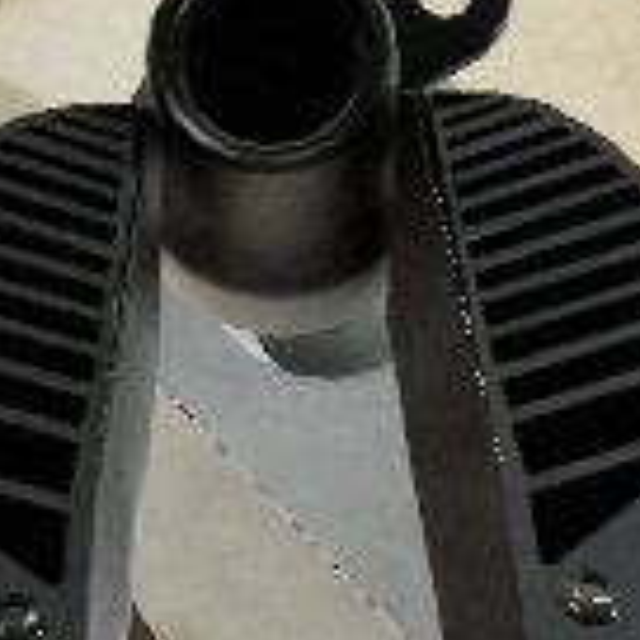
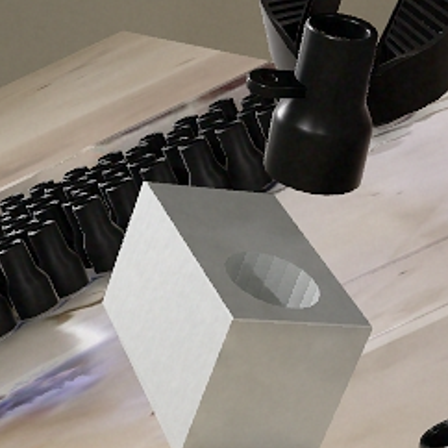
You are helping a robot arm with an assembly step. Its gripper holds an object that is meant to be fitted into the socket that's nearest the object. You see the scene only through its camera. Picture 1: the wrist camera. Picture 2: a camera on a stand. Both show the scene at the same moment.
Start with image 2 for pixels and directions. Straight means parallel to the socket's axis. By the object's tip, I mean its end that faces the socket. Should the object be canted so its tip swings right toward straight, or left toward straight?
Left

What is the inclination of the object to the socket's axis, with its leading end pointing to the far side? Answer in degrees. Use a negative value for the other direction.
+3

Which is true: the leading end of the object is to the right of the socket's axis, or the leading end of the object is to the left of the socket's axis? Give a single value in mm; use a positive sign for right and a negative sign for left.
-0.7

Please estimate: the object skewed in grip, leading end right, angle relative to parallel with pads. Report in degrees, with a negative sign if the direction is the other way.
-2

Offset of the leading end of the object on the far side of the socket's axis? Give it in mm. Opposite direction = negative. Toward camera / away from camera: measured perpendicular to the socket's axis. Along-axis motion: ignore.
+0.3

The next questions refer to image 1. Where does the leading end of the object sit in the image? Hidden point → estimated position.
[282, 189]

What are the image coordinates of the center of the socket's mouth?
[330, 243]

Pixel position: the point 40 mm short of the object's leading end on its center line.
[270, 55]

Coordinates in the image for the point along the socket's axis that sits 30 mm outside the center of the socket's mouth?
[281, 196]

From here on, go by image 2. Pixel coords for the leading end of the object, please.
[312, 171]

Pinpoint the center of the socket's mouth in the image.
[272, 279]

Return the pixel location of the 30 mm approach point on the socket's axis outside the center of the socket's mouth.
[309, 186]

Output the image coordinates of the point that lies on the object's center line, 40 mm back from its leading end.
[341, 30]

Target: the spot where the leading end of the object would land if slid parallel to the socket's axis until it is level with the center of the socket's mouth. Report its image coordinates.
[270, 277]

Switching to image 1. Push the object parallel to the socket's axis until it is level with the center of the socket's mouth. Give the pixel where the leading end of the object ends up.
[338, 245]
